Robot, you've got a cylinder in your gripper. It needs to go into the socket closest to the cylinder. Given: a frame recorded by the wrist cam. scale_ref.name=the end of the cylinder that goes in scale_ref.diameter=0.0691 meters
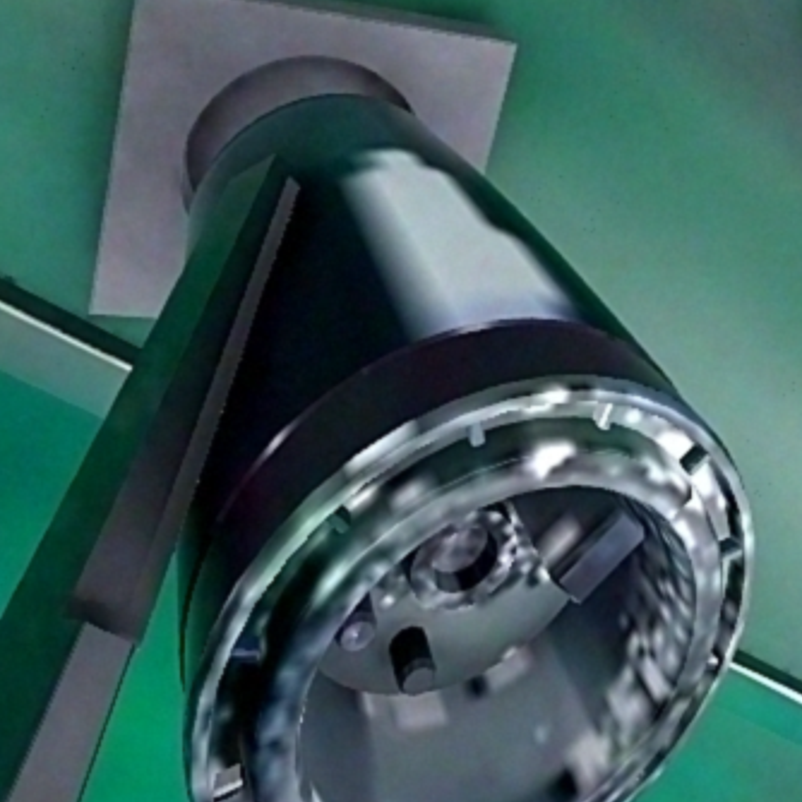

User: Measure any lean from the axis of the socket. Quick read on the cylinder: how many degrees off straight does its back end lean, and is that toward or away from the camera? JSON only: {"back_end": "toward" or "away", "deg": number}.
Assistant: {"back_end": "toward", "deg": 2}
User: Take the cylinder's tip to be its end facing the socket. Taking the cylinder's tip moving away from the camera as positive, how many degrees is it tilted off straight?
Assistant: 2°
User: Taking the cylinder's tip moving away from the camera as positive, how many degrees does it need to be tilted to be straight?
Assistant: -2°
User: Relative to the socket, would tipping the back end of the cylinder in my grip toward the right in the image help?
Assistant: No
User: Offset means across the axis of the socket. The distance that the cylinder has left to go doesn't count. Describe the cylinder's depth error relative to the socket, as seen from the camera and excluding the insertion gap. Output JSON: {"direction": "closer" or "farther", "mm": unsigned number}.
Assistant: {"direction": "farther", "mm": 2.2}
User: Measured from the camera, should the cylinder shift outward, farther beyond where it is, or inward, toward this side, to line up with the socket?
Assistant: Inward
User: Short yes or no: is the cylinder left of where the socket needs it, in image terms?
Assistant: No
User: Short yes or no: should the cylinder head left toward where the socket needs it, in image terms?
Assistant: Yes
